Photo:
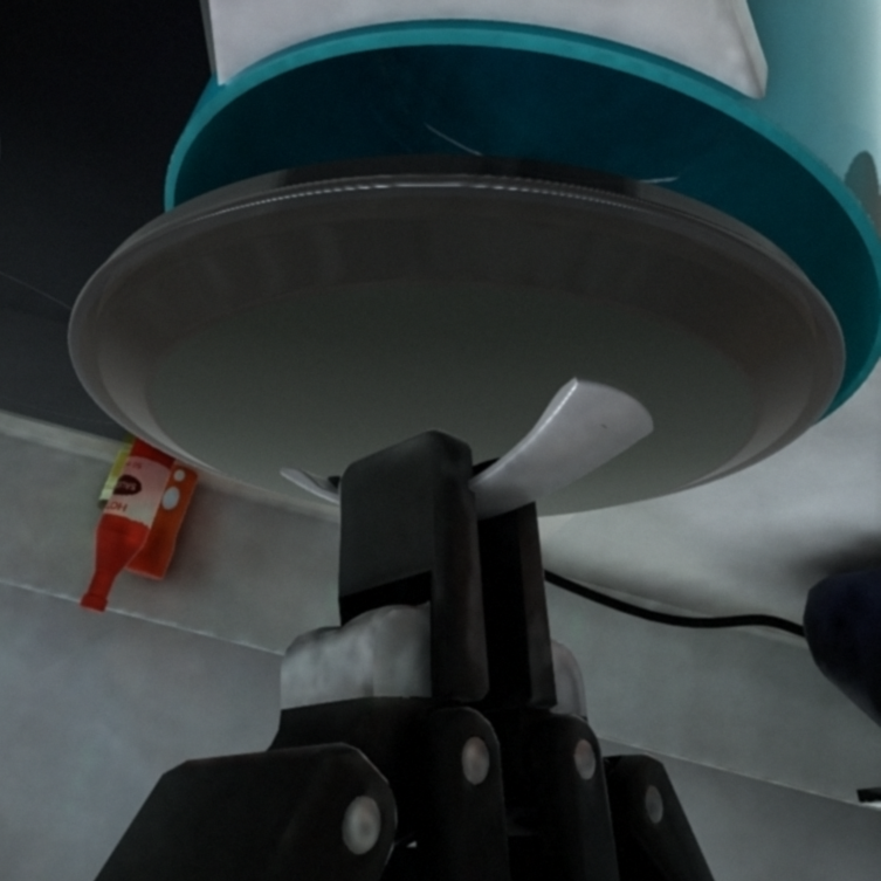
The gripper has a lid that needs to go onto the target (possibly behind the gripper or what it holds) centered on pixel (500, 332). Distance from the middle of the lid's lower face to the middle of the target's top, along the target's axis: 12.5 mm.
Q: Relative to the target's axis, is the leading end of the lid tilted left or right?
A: left
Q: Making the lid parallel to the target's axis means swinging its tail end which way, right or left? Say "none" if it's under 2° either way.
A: left
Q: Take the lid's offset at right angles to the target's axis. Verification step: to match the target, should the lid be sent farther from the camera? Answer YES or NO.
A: NO
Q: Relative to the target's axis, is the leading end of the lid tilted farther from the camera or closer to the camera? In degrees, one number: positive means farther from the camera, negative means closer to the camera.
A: -1
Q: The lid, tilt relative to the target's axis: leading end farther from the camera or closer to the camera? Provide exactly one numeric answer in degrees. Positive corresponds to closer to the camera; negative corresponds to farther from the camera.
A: 1
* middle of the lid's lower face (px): (451, 392)
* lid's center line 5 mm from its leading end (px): (450, 420)
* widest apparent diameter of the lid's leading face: 735 px
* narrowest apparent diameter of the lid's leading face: 341 px
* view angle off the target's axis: 59°
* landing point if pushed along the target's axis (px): (467, 327)
